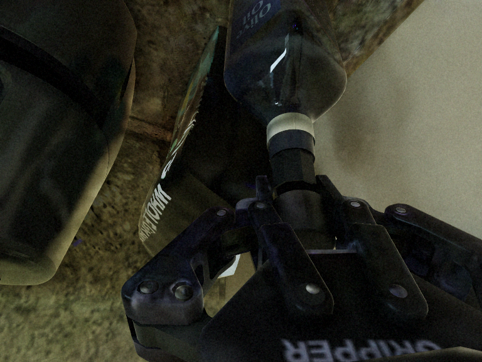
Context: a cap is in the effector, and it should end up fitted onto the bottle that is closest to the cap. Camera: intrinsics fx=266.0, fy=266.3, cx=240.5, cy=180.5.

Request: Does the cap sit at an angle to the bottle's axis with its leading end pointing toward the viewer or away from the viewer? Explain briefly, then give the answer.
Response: Leading end at (296, 208)
20 mm back along its center line: (302, 238)
If it were straight, that would be at (300, 243)
The difference has a component of 3.1 px toward the viewer
At about 0.6 px/mm, that's 3.1 / 0.6 = 5.2 mm
Its back end leans asin(5.2 / 20) = 15° that way, so its leading end points away from the viewer
Answer: away
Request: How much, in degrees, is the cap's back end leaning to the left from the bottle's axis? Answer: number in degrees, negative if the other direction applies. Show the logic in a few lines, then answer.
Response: Leading end at (296, 208)
20 mm back along its center line: (302, 238)
If it were straight, that would be at (300, 243)
The difference has a component of 2.6 px to the right
At about 1.94 px/mm, that's 2.6 / 1.94 = 1.3 mm
Its back end leans asin(1.3 / 20) = 4° that way, so its leading end points to the left
Answer: -4
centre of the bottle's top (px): (294, 190)
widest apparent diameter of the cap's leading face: 57 px
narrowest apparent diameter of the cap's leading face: 36 px
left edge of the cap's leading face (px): (268, 212)
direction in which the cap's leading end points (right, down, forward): [0.01, -0.69, 0.72]
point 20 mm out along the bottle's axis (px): (297, 221)
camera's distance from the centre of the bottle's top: 16.3 cm
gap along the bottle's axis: 12.6 mm
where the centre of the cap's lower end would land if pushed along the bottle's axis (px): (294, 189)
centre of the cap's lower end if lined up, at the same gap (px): (296, 209)
